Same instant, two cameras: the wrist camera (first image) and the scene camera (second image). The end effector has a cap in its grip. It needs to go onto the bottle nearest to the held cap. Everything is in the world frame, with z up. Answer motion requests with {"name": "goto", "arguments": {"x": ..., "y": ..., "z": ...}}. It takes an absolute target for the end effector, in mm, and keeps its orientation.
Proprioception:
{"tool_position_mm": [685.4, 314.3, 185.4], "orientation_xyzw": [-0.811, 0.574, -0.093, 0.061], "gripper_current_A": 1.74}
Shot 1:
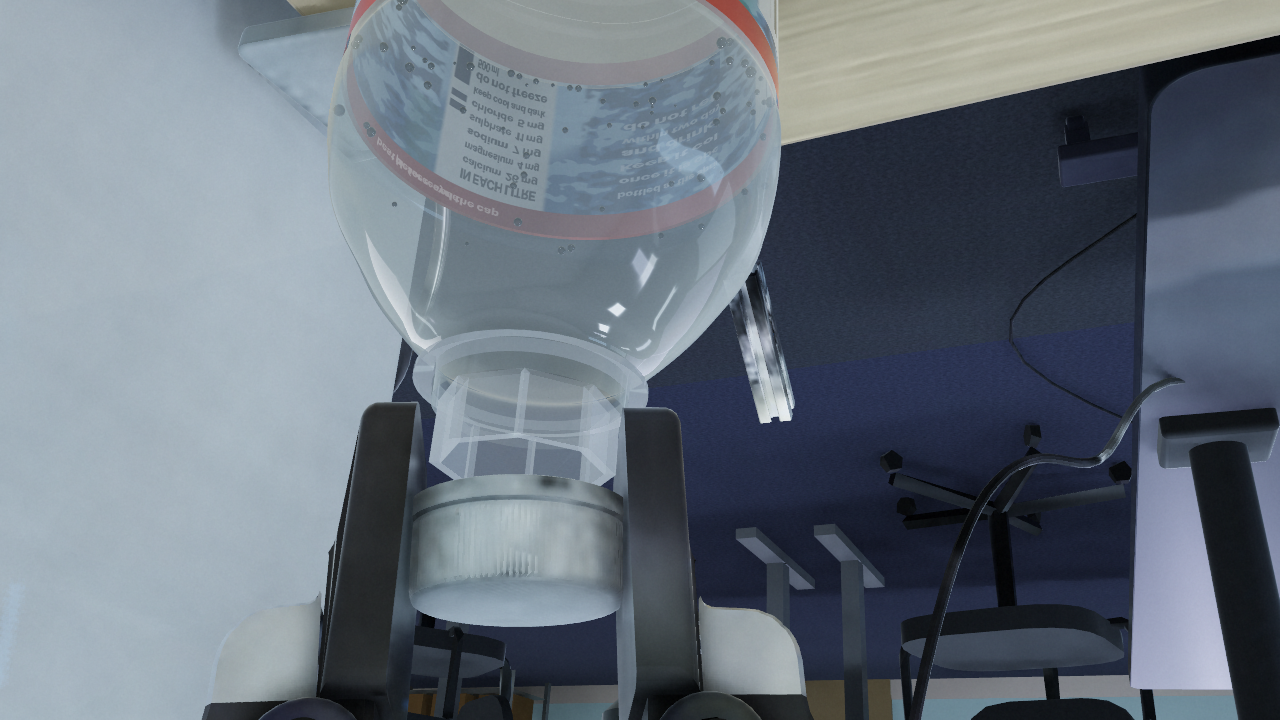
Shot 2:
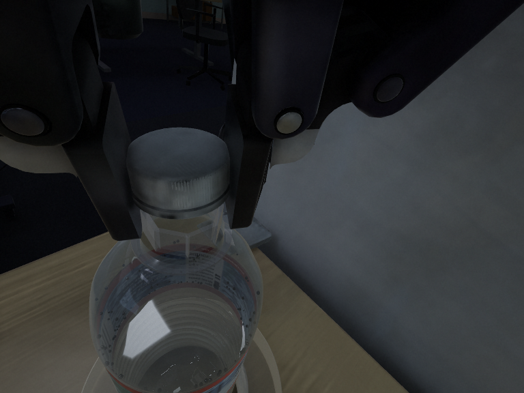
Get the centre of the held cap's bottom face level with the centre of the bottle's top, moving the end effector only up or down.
{"name": "goto", "arguments": {"x": 685.4, "y": 314.3, "z": 181.6}}
